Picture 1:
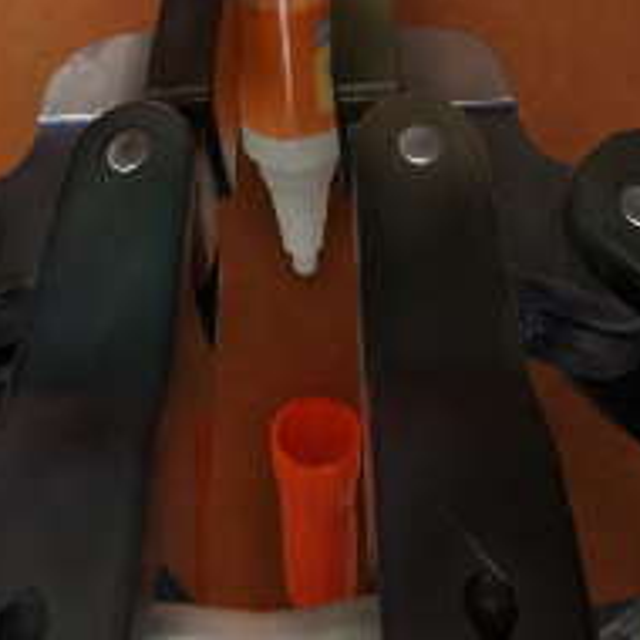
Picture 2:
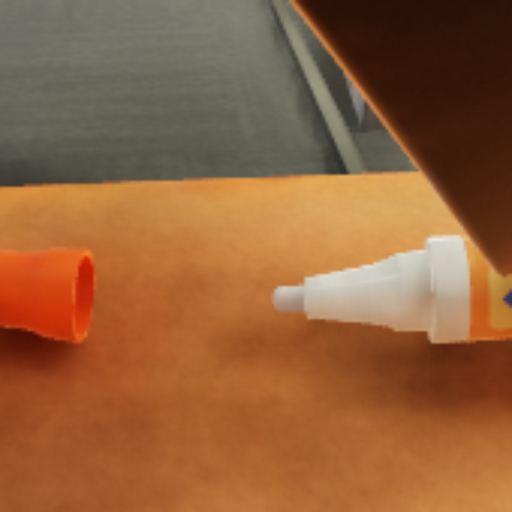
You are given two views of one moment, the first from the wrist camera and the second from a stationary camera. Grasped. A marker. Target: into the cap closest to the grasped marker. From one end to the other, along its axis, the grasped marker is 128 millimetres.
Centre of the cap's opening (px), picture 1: (316, 431)
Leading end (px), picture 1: (305, 269)
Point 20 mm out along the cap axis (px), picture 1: (312, 317)
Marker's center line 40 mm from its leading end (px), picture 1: (289, 40)
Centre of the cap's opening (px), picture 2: (84, 296)
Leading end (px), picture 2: (273, 299)
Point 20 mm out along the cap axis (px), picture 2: (210, 306)
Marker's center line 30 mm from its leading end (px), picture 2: (468, 287)
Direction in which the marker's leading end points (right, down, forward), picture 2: [-0.99, 0.06, 0.13]
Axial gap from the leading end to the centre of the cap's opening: 29.5 mm
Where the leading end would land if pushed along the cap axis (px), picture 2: (84, 284)
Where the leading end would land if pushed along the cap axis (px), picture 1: (310, 440)
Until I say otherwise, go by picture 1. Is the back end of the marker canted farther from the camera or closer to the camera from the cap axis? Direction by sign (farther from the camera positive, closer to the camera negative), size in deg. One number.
-8
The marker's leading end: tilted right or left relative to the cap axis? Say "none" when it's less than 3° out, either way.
none
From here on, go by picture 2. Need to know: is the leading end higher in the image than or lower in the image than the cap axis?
Higher
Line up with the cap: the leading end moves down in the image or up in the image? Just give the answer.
Down
